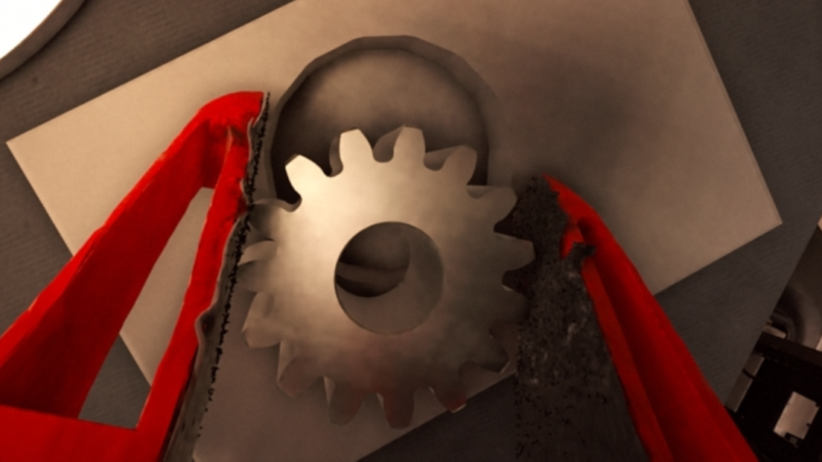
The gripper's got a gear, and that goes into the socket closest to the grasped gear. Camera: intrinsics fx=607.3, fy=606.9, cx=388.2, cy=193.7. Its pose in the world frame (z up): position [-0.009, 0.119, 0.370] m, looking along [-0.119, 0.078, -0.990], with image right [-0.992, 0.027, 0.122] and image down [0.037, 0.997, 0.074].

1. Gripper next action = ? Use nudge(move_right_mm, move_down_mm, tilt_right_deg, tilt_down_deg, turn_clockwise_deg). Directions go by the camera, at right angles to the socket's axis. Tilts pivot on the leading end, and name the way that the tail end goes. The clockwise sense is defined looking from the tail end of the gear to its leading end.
nudge(4.4, -16.6, -2, 3, 0)
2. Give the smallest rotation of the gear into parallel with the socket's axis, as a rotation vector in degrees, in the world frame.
[-3, 2, 0]
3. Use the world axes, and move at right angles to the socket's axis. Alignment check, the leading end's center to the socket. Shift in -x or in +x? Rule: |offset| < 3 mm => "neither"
-x
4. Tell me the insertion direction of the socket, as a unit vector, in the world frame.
[0.00, 0.00, -1.00]
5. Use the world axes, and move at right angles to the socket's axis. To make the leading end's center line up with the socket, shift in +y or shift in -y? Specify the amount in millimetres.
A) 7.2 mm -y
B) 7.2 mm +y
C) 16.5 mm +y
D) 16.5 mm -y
D
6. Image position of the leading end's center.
[368, 255]
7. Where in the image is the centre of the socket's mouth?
[392, 162]
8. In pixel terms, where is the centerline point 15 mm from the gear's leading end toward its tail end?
[380, 267]
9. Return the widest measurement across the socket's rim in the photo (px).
251
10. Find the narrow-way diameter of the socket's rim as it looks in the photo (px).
246
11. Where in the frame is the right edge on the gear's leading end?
[483, 252]
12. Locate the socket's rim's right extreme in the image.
[513, 161]
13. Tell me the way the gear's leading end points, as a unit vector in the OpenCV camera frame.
[-0.15, -0.02, 0.99]
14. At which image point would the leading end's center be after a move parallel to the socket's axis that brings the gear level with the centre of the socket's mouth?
[367, 254]
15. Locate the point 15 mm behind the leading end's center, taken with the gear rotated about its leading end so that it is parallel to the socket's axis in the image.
[377, 272]
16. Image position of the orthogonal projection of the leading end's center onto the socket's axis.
[393, 162]
